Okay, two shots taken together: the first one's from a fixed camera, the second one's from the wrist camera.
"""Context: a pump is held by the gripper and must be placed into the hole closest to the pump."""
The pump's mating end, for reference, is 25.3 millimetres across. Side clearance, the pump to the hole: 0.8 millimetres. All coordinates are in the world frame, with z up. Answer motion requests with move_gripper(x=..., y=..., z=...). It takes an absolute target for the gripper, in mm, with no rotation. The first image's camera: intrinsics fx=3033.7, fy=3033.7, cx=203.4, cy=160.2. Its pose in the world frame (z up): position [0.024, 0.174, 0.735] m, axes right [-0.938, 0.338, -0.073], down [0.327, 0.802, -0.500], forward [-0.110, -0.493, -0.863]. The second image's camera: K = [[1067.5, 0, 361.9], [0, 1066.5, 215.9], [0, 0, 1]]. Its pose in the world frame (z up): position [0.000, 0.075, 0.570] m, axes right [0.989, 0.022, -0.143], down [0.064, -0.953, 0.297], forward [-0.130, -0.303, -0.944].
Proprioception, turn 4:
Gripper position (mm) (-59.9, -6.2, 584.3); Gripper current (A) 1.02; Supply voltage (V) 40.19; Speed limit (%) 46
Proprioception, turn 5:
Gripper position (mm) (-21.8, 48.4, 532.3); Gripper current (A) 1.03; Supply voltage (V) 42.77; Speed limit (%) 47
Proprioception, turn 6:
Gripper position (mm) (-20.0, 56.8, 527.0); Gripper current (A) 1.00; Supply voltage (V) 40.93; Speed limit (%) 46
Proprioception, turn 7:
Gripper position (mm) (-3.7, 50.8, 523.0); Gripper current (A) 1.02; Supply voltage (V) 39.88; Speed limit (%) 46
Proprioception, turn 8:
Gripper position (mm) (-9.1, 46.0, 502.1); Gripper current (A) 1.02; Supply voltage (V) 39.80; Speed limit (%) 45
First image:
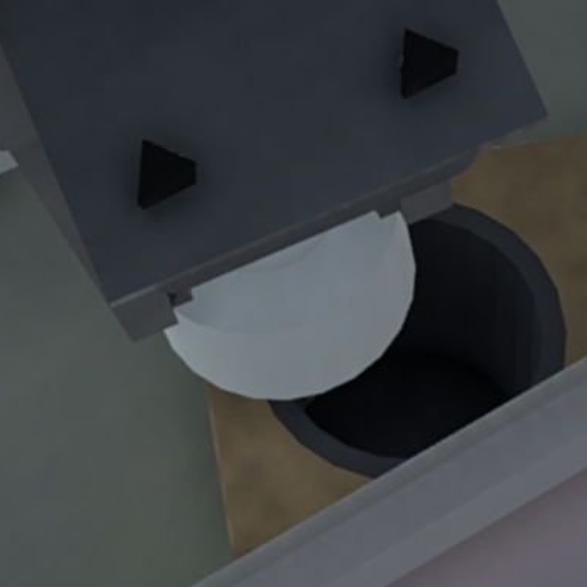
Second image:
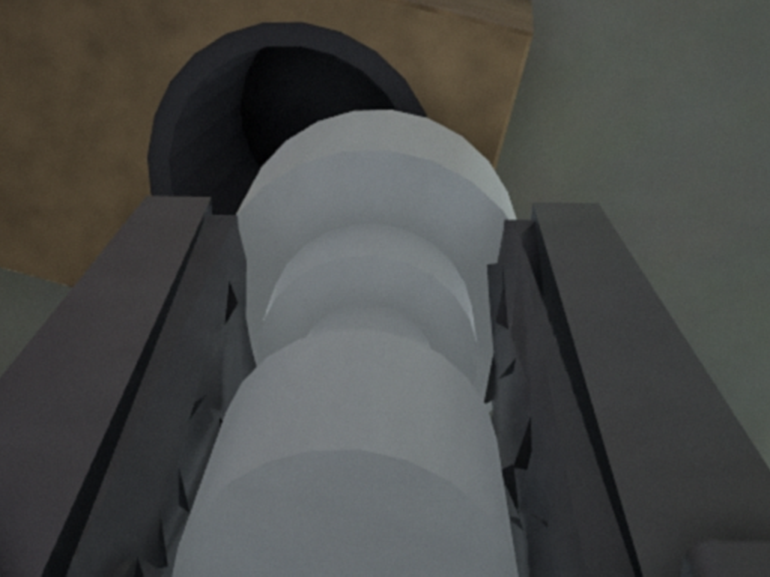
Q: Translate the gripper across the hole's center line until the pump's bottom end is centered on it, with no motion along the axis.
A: move_gripper(x=-21.0, y=47.1, z=502.1)
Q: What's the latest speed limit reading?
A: 45%
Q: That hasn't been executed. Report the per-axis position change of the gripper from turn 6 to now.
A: (10.9, -10.8, -24.9)
